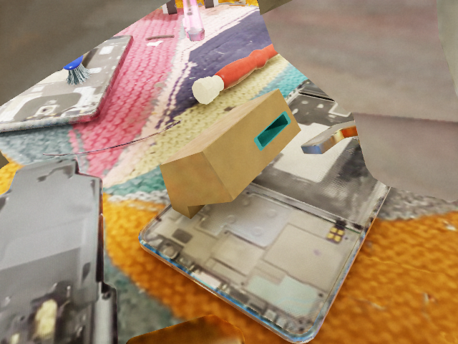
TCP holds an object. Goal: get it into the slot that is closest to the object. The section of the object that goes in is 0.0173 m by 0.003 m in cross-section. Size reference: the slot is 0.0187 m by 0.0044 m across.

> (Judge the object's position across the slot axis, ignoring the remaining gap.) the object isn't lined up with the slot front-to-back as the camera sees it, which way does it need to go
back, away from the camera

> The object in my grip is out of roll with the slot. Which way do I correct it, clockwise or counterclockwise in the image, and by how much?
Counterclockwise, by 6°.

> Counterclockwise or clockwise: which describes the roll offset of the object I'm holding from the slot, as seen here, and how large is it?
Clockwise, 6°.

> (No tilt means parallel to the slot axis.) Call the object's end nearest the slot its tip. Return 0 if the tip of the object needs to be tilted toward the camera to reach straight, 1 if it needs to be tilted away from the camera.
0

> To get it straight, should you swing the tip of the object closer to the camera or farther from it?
closer

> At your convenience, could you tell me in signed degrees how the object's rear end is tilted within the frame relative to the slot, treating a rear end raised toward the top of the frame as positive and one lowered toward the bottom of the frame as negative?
-3°

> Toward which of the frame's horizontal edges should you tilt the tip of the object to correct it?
Toward the bottom edge

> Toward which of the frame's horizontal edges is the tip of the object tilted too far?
Toward the top edge

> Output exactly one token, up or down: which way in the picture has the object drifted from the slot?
down
